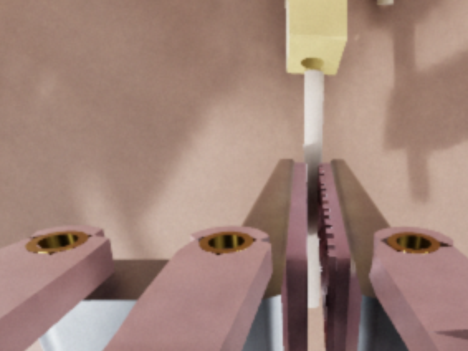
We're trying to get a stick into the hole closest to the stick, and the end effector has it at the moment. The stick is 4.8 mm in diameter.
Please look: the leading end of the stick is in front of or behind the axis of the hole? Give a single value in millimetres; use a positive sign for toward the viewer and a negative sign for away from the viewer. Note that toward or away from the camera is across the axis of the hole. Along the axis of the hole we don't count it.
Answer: -2.8
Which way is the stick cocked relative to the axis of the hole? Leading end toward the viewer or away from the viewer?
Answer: toward
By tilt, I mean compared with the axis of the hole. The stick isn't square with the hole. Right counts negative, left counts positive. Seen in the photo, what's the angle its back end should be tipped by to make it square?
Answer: -2°
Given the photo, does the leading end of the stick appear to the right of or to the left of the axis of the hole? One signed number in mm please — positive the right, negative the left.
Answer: 0.3
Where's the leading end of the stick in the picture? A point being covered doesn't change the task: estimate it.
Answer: [314, 72]
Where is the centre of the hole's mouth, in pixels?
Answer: [312, 63]
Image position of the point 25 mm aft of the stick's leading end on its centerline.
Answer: [312, 175]
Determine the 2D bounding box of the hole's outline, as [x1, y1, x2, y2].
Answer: [300, 57, 324, 68]
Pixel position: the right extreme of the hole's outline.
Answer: [324, 63]
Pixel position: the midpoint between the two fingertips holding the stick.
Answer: [312, 200]
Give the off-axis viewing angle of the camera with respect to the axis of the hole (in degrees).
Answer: 65
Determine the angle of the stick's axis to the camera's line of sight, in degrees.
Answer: 79
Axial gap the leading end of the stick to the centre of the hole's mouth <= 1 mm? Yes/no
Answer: yes
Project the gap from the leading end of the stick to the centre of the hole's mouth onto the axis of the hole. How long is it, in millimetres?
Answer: 0.9 mm
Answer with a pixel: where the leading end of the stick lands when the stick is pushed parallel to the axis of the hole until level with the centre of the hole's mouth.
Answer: [314, 68]
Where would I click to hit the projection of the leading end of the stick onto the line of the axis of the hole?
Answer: [312, 67]
